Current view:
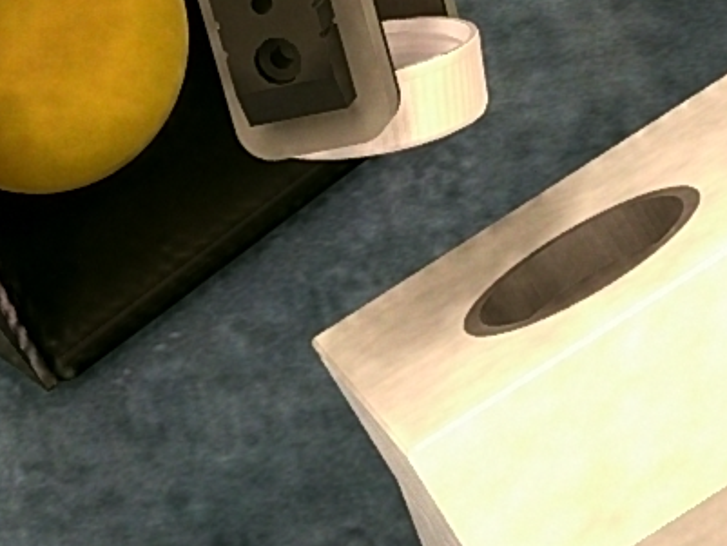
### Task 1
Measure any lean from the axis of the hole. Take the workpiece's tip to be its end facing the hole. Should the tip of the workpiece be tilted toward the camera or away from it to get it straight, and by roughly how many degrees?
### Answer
Toward the camera, 5°

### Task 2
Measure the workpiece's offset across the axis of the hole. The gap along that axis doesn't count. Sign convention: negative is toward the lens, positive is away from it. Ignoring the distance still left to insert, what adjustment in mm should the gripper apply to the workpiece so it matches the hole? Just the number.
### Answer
-7

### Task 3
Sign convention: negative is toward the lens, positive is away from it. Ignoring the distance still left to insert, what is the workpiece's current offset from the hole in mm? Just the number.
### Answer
7

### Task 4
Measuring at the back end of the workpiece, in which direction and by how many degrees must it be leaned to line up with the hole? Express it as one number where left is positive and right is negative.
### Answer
+20°

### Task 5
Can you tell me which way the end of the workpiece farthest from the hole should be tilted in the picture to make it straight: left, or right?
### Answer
Left

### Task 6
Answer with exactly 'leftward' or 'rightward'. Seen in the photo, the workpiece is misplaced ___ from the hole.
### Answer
leftward

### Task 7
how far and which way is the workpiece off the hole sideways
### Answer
15 mm left
